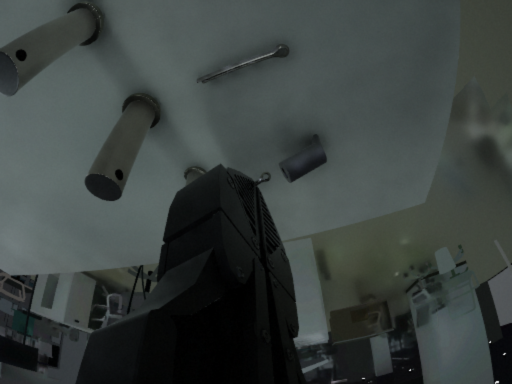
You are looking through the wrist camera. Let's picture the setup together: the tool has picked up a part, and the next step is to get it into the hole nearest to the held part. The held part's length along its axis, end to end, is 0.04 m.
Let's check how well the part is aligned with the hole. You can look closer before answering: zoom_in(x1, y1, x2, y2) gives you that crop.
zoom_in(230, 120, 330, 220)
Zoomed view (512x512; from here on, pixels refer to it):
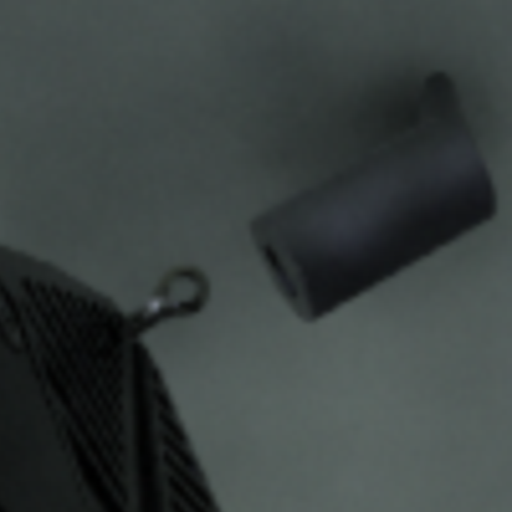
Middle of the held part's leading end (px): [205, 275]
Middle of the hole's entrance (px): [280, 270]
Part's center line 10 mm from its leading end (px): [139, 320]
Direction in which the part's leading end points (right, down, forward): [0.82, -0.57, 0.04]
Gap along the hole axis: 8.6 mm
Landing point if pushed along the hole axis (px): [264, 242]

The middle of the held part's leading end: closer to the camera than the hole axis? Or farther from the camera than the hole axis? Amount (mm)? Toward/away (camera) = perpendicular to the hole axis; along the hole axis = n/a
Can't tell exactly from this view: probably between 4.0 mm closer and 9.0 mm farther. I'd look again from closer, or from another side.

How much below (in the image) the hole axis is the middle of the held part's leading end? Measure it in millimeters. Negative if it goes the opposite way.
-4.1

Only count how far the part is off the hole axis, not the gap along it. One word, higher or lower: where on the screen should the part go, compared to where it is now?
lower

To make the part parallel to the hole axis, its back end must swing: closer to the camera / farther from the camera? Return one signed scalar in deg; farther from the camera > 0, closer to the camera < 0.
-2
